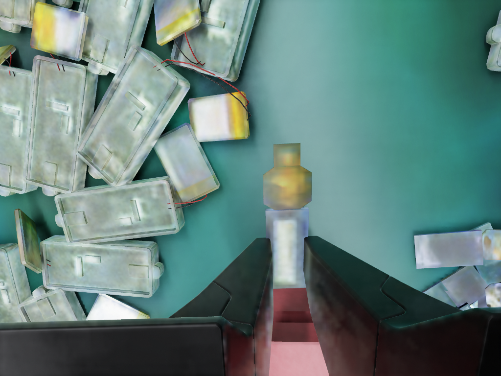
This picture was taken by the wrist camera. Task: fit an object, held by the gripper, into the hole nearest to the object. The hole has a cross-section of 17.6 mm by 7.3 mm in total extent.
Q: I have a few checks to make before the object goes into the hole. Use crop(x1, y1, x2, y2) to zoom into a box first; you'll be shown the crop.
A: crop(170, 86, 460, 376)
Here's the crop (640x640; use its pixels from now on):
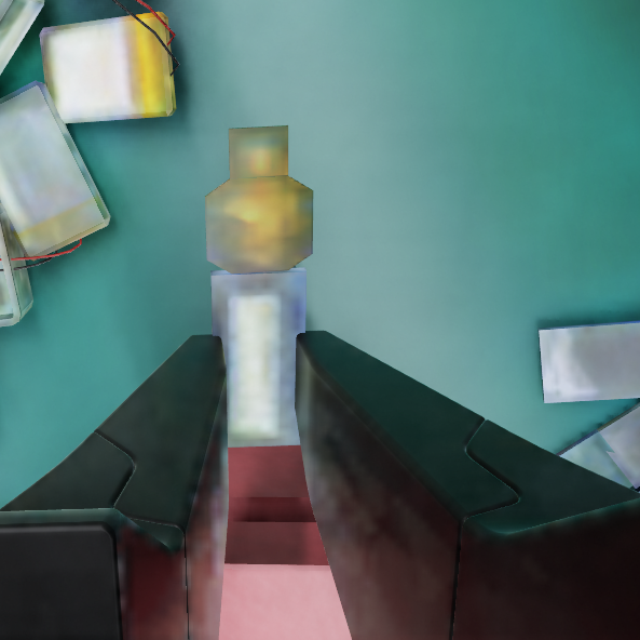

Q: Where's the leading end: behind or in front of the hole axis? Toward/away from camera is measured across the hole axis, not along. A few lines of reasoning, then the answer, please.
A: Leading end at [258, 443], hole at [260, 509]
Gap along the axis ≈ 16.6 mm
Pushed straight in, it lands at [263, 555]
Its miss has a component of 45.7 px toward the viewer
Scale that way ≈ 3.73 px/mm
Offset = 45.7 / 3.73 = 12.3 mm
Final answer: in front

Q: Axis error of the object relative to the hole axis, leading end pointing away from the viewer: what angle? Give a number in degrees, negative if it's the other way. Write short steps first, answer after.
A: If it were straight, the object would be seen about 65° from end-on
It's seen about 55° from end-on
Its tail end leans 65 - 55 = 10° toward the viewer, so its leading end points away from the viewer
Final answer: 10

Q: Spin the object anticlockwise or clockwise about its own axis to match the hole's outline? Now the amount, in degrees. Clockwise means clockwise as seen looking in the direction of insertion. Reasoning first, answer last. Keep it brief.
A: Across its leading end, its midline runs from [214, 445] to [302, 442]
Matched to the hole, that would run from [214, 442] to [302, 445]
So it's rolled about 7° anticlockwise
Final answer: clockwise, 7 deg

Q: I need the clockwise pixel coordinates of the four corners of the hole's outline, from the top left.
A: [206, 496], [317, 497], [319, 522], [202, 521]

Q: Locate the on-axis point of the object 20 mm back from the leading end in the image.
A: [257, 311]

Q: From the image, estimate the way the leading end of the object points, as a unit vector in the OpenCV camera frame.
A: [0.04, 0.94, 0.35]

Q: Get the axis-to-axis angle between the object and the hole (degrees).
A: 10 deg
